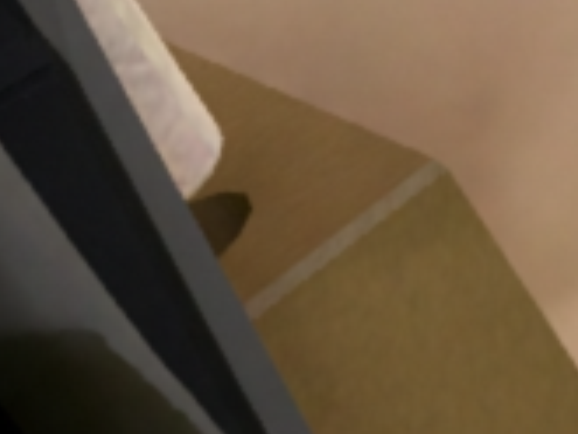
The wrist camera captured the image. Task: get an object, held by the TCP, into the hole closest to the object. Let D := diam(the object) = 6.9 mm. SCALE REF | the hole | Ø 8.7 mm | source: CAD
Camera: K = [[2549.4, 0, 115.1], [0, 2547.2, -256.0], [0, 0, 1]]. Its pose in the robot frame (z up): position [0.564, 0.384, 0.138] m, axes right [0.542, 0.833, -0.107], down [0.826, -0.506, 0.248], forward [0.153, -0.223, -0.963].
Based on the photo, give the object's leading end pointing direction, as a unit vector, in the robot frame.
[1.00, -0.03, -0.08]
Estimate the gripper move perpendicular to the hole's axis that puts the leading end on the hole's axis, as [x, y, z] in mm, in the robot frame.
[0.0, -0.5, 3.4]
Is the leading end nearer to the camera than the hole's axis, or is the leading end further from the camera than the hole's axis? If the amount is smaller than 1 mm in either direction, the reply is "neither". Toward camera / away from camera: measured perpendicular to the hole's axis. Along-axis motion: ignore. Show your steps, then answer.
Leading end at (157, 187), hole at (159, 259)
Gap along the axis ≈ 1.5 mm
Pushed straight in, it lands at (177, 216)
Its miss has a component of 24.5 px further from the camera
Scale that way ≈ 8.0 px/mm
Offset = 24.5 / 8.0 = 3.1 mm
So: Further
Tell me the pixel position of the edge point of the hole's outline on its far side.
(141, 230)
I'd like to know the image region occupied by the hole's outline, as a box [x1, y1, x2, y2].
[70, 192, 250, 328]
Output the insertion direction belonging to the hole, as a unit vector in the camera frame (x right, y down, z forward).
[0.54, 0.83, 0.15]
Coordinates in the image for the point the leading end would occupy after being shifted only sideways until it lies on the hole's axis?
(139, 228)
